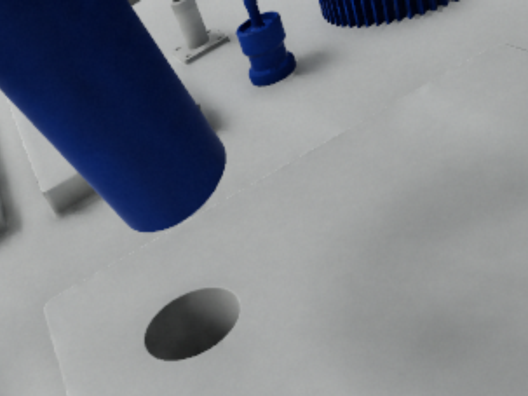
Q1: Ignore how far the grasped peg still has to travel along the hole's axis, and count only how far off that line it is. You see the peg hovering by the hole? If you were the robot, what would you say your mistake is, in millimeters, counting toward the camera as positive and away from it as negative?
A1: +6.6 mm
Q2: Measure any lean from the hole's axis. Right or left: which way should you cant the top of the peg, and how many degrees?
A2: Right, 11.2 degrees
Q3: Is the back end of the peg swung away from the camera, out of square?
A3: No
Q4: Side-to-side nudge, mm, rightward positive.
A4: -7.1 mm
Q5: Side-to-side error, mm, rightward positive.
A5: 7.1 mm
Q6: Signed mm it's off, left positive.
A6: -7.1 mm
